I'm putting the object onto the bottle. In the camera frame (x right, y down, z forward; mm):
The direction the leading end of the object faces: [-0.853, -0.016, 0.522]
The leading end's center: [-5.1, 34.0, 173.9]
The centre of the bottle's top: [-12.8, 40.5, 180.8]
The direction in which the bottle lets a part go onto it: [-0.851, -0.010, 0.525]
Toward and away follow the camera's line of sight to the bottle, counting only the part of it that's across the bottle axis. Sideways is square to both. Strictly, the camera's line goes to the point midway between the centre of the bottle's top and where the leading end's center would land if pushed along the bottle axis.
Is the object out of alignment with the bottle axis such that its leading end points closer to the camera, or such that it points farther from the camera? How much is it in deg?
0 degrees
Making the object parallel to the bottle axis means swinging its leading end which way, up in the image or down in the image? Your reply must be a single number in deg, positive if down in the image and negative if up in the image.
0
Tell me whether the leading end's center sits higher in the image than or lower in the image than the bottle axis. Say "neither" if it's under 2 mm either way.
higher
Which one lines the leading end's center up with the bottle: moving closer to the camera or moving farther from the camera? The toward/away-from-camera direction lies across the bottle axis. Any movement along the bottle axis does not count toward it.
farther
